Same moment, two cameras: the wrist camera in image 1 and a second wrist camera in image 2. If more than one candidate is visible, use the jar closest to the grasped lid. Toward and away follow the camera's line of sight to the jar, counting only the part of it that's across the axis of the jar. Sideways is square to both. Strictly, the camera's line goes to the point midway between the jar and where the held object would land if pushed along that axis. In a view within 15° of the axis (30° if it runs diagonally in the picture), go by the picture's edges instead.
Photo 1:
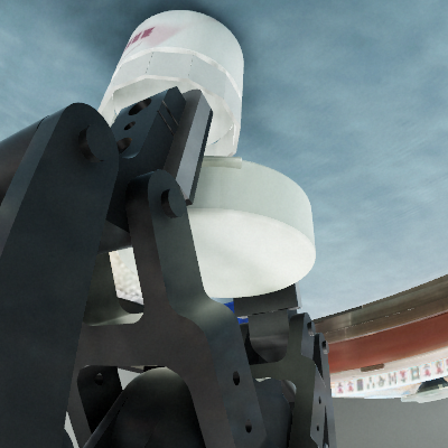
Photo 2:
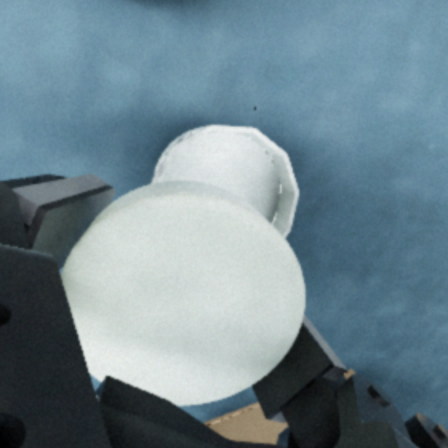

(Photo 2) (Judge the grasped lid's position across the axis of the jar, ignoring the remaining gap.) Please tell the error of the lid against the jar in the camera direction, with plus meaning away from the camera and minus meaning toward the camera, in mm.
+6 mm

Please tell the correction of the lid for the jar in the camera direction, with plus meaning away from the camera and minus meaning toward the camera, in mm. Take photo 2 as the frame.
-6 mm

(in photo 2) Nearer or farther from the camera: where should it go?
nearer

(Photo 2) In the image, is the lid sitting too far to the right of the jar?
No

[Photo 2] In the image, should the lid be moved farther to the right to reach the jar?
Yes
